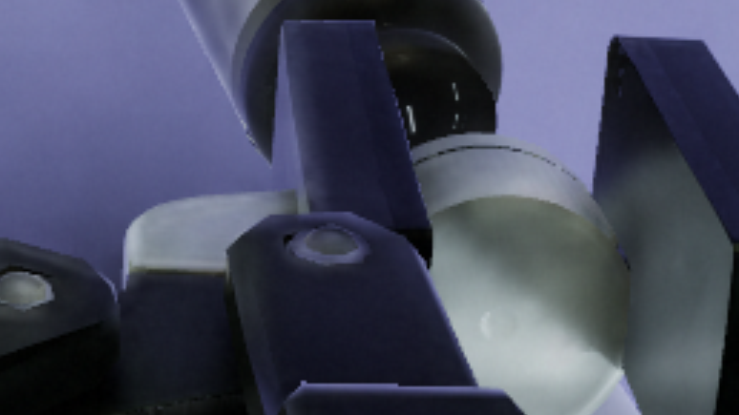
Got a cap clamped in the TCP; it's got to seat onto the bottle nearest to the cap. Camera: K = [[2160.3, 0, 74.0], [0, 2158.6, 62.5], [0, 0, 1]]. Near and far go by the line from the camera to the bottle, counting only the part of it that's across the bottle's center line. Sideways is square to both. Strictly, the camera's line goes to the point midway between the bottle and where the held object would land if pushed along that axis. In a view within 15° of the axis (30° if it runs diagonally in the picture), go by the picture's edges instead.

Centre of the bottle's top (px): (407, 136)
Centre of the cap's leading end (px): (471, 258)
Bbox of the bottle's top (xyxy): [316, 54, 498, 216]
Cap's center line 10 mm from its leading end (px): (492, 308)
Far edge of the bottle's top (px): (448, 201)
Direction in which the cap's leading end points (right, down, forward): [0.01, -0.29, 0.96]
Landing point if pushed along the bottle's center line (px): (413, 167)
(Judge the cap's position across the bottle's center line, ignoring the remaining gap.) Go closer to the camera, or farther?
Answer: Closer.
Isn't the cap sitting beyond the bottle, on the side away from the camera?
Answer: Yes
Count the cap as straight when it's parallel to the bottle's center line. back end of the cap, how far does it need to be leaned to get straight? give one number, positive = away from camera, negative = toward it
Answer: +15°
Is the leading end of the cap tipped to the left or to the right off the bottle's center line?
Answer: Right
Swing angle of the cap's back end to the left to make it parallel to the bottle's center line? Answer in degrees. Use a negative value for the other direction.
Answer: -4
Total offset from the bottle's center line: 3 mm
